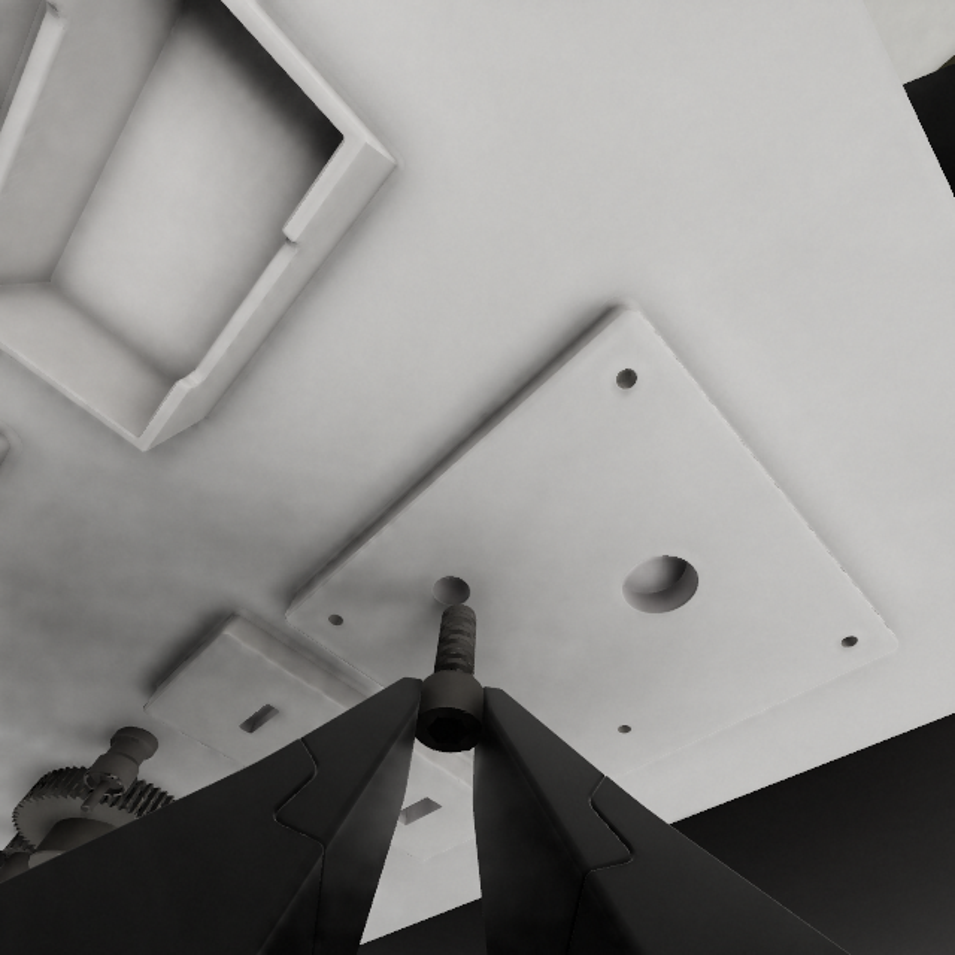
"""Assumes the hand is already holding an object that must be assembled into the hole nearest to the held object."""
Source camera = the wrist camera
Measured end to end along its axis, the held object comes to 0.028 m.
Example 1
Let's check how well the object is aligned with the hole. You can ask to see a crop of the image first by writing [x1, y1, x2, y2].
[320, 580, 560, 820]
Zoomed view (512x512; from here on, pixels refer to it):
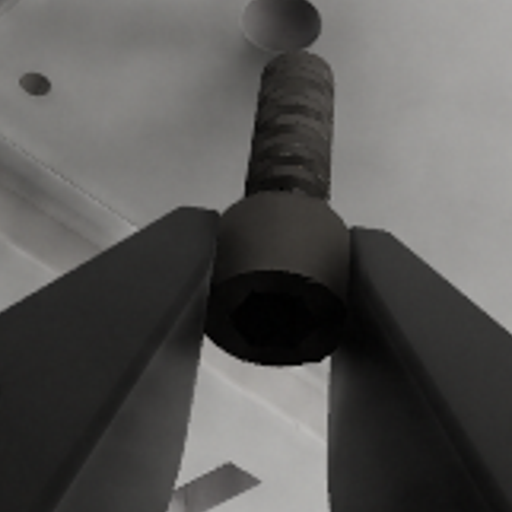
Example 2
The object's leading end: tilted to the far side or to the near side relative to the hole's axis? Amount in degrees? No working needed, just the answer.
far side, 1°
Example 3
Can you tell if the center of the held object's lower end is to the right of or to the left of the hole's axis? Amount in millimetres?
right, 2.7 mm
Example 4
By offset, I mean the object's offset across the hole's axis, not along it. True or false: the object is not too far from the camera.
False
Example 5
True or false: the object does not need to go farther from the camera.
True
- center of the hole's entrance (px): [281, 23]
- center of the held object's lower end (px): [298, 79]
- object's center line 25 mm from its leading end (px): [277, 286]
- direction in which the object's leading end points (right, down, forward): [0.03, -0.44, 0.90]
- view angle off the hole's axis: 42°
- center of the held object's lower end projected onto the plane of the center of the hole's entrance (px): [302, 44]
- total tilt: 2°
